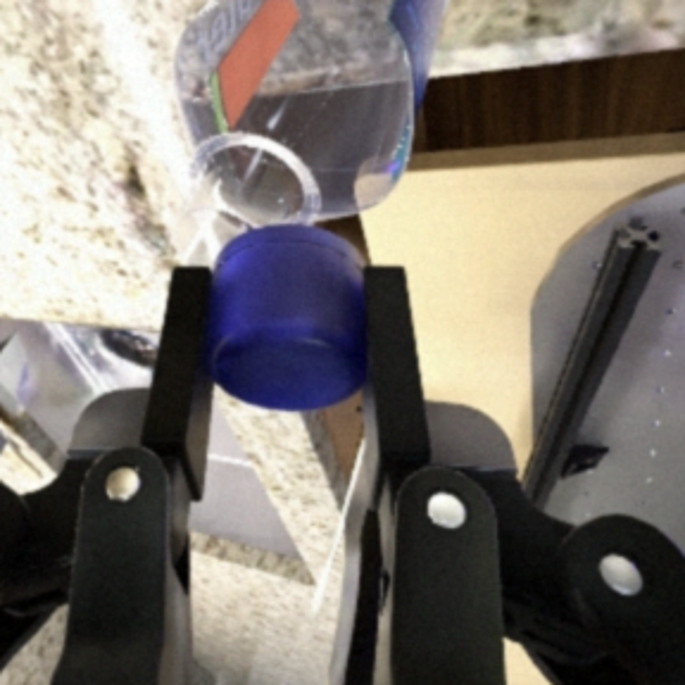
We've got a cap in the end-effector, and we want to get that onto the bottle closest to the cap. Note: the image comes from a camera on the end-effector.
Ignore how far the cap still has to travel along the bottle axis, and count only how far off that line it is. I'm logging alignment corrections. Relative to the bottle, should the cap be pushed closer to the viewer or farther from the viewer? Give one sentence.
It should be pushed farther from the viewer.
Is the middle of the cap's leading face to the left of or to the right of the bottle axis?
Right
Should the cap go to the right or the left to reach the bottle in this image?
The left
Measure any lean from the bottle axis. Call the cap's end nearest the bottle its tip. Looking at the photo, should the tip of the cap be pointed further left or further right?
It should be pointed further right.
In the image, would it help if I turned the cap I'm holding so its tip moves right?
Yes
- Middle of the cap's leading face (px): (289, 275)
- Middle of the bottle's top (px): (223, 247)
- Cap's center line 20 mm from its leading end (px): (287, 362)
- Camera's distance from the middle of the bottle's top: 13.1 cm
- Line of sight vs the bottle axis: 50°
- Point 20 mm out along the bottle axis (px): (187, 318)
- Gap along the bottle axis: 4.8 mm
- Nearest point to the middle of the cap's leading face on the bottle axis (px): (215, 263)
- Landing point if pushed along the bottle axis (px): (295, 258)
